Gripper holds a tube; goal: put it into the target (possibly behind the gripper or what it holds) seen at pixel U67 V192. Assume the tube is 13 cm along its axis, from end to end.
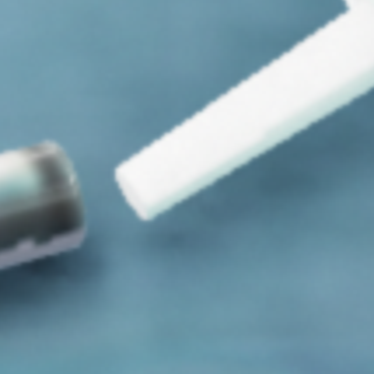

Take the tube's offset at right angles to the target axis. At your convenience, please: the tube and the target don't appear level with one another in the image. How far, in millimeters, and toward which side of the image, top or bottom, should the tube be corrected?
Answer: Toward the top, 1.9 mm

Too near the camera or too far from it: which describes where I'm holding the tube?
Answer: Too near the camera.

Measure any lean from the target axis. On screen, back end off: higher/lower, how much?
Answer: Higher, 17°

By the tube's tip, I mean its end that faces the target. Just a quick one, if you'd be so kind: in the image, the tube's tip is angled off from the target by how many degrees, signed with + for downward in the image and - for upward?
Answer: +17°

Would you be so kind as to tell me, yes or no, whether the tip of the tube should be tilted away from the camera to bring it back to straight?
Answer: No

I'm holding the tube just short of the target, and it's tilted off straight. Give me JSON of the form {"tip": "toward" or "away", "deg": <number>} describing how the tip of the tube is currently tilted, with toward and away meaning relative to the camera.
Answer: {"tip": "away", "deg": 5}

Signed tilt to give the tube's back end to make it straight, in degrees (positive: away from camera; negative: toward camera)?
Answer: +5°
